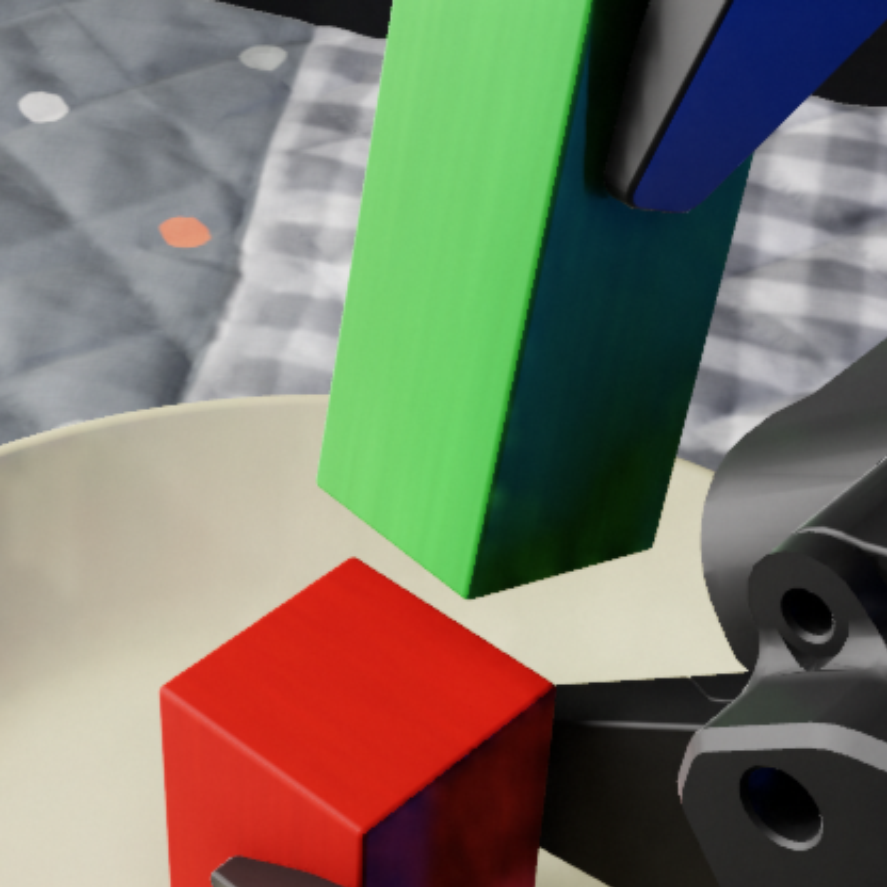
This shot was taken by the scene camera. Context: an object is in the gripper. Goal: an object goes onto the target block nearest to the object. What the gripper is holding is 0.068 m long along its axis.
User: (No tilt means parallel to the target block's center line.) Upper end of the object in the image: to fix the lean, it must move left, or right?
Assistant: left
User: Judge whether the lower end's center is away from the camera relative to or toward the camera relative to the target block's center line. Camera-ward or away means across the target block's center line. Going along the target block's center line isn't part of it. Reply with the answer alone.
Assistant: away
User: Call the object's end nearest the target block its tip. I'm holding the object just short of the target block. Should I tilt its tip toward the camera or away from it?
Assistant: Away from the camera.
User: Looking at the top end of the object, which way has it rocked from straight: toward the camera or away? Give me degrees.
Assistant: Away from the camera, 12°
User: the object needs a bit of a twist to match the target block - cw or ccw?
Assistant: ccw
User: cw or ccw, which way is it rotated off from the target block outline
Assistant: cw
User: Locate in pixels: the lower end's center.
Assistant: x=482, y=518
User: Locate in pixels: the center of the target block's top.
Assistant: x=358, y=683
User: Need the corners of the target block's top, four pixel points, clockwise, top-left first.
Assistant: x=153, y=683, x=353, y=548, x=562, y=683, x=363, y=837
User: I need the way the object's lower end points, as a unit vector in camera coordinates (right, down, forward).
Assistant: [-0.13, 0.83, 0.54]
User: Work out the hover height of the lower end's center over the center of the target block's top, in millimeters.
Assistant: 10.7 mm
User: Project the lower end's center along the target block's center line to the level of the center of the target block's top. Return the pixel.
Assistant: x=476, y=588
